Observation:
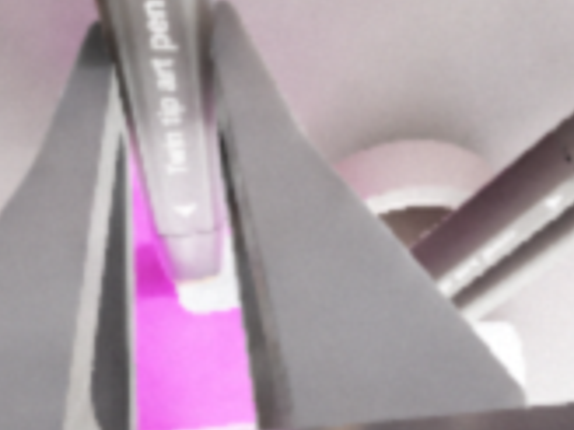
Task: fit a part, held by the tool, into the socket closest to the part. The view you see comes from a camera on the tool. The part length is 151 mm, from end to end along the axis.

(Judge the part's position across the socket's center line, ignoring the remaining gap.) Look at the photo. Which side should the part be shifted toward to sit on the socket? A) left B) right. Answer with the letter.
B
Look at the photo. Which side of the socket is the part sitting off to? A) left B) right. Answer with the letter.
A
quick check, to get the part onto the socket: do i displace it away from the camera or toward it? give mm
toward the camera, 2.5 mm
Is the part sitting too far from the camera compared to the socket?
Yes
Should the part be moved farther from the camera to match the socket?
No
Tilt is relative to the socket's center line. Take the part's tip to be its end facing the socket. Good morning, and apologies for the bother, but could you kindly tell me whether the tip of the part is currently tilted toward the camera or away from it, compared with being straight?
Away
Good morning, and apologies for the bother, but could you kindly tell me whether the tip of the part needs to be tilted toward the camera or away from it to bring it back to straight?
Toward
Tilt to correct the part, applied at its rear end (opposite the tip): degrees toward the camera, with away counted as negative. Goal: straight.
-15°
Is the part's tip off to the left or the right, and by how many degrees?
The left, 3°
